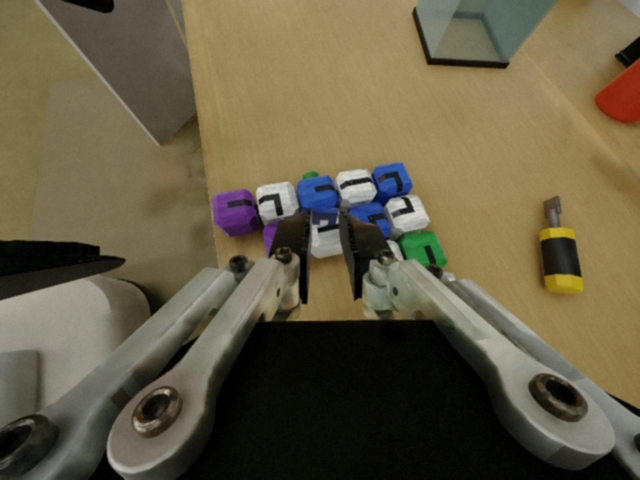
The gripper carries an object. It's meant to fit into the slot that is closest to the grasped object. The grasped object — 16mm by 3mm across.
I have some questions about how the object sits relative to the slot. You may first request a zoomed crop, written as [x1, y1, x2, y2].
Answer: [270, 170, 370, 270]
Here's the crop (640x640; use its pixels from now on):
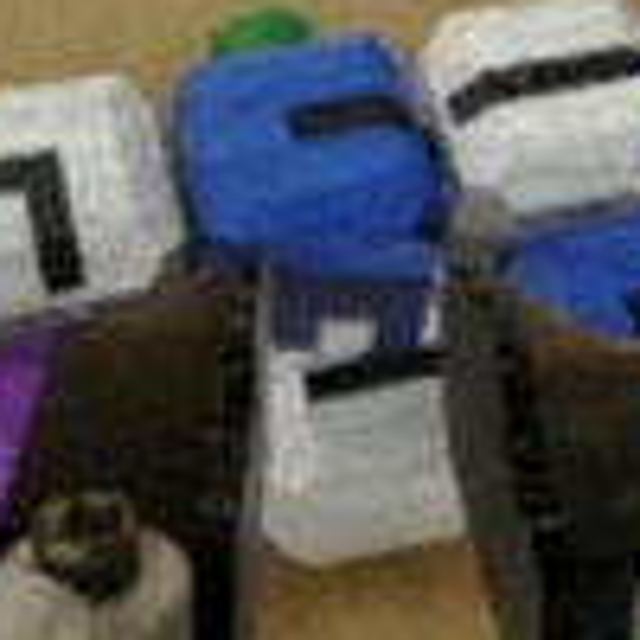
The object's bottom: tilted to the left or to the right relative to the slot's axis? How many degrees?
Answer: 3° right
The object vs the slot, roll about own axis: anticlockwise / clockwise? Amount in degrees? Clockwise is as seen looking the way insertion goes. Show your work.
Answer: Across its bottom, its midline runs from (273, 346) to (415, 347)
Matched to the slot, that would run from (275, 362) to (412, 331)
So it's rolled about 14° clockwise
Answer: 14° clockwise
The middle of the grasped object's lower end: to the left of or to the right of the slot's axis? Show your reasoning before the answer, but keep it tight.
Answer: Bottom at (344, 347), slot at (381, 369)
Gap along the axis ≈ 5.1 mm
Pushed straight in, it lands at (340, 365)
Its miss has a component of 40.7 px to the left
Scale that way ≈ 9.06 px/mm
Offset = 40.7 / 9.06 = 4.5 mm
Answer: Left
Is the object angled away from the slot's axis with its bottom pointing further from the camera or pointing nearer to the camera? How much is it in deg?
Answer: 3° further
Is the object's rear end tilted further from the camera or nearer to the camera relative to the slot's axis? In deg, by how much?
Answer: 3° nearer
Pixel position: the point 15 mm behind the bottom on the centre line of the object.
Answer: (349, 290)
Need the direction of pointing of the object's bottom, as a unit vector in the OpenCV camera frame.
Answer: [-0.01, 0.30, 0.95]
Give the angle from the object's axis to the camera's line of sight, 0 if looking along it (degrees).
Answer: 21
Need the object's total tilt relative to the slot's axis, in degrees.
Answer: 4
